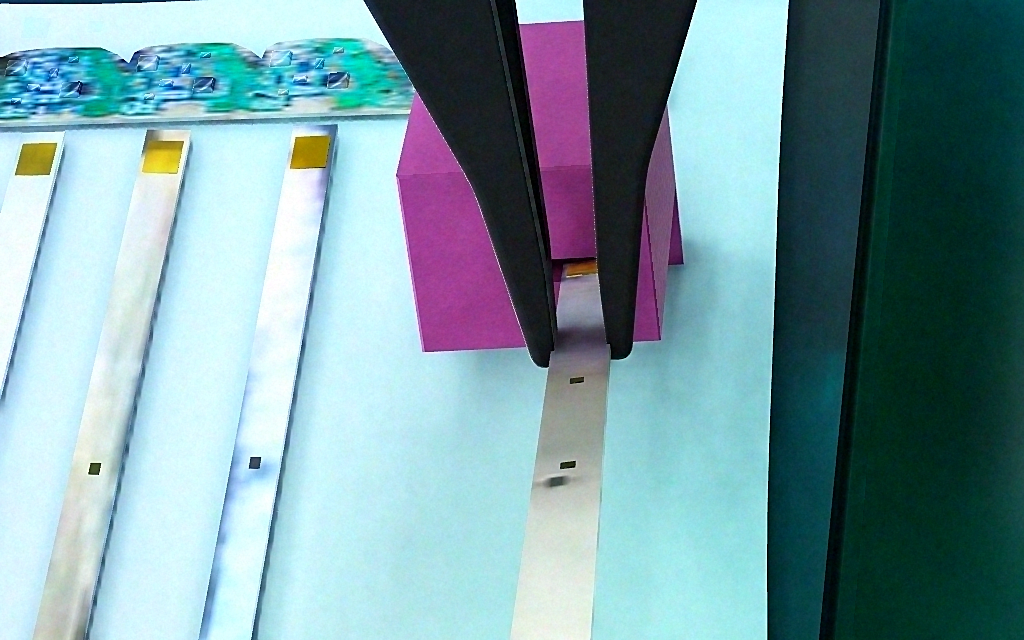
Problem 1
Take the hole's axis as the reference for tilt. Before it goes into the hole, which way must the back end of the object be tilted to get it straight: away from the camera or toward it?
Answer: The back end must be tilted 20.5° away from the camera.
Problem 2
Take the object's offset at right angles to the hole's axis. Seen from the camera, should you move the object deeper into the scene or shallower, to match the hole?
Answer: Deeper
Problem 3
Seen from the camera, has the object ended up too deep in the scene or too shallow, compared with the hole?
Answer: Too shallow
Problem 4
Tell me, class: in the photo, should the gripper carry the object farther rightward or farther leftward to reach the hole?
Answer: It should carry it farther leftward.
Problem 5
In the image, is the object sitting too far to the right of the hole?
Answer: Yes
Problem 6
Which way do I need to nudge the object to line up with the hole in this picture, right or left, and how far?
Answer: Left, 3.9 mm
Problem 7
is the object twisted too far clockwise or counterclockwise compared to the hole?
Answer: counterclockwise
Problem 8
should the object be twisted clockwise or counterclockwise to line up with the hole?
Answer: clockwise
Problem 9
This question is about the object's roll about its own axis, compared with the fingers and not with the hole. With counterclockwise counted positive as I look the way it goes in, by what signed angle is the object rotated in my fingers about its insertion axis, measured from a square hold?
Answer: 2.0°
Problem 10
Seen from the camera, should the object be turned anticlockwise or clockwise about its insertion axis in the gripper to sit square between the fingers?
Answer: Clockwise
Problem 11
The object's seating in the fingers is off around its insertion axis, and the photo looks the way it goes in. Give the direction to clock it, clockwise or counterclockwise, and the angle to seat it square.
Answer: clockwise, 2.0°
